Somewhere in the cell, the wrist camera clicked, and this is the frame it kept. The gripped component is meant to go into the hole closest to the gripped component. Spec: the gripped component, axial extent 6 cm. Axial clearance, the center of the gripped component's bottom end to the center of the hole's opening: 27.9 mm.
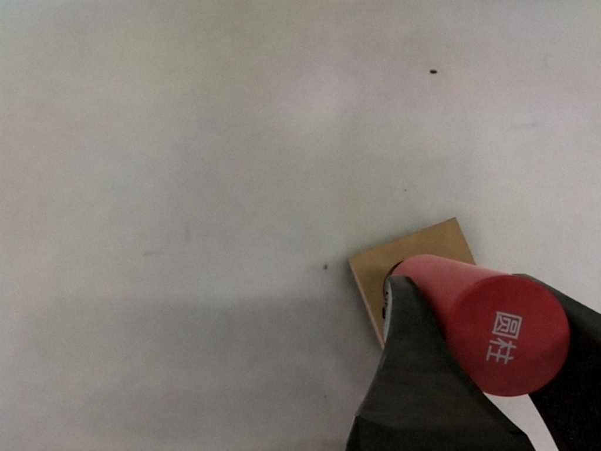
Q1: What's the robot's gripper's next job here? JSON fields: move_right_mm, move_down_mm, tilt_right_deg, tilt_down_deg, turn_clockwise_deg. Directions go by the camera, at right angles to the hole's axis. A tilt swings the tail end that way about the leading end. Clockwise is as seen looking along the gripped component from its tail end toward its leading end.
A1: {"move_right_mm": 2.4, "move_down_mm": 1.7, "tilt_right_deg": -4, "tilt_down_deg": -7, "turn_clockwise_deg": 0}
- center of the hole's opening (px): [416, 290]
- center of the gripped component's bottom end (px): [424, 290]
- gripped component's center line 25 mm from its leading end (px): [447, 305]
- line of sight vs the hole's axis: 12°
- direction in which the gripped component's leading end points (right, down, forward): [0.03, -0.02, 1.00]
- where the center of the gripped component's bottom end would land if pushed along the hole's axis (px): [411, 286]
